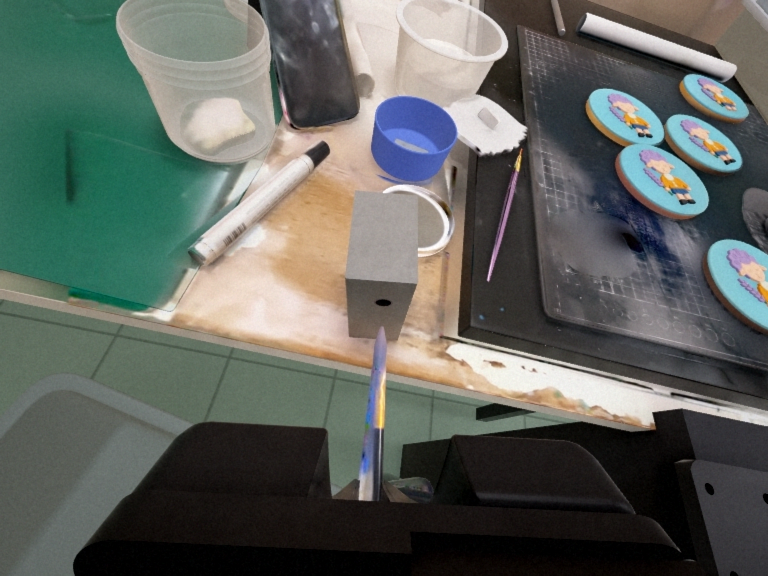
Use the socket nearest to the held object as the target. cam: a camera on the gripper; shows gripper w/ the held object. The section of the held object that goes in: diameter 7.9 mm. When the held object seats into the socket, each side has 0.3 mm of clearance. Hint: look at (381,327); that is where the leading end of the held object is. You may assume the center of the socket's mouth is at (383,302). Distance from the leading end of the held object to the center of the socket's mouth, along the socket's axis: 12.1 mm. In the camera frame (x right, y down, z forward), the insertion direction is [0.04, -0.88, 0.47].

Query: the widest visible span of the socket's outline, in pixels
16 px
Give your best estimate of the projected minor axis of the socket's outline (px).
7 px
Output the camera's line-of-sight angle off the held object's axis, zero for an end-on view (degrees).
69 degrees
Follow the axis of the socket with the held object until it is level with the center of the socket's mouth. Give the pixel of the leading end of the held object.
(382,306)
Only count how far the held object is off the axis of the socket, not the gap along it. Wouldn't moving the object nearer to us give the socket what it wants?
Yes
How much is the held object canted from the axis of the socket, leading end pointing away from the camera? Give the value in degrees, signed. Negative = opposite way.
0
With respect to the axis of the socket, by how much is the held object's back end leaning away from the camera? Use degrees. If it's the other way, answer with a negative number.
0
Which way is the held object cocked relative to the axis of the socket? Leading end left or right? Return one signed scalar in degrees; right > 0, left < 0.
1
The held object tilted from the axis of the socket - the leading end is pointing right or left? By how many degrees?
Right, 1 degree
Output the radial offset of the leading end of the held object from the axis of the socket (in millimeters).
4.6 mm
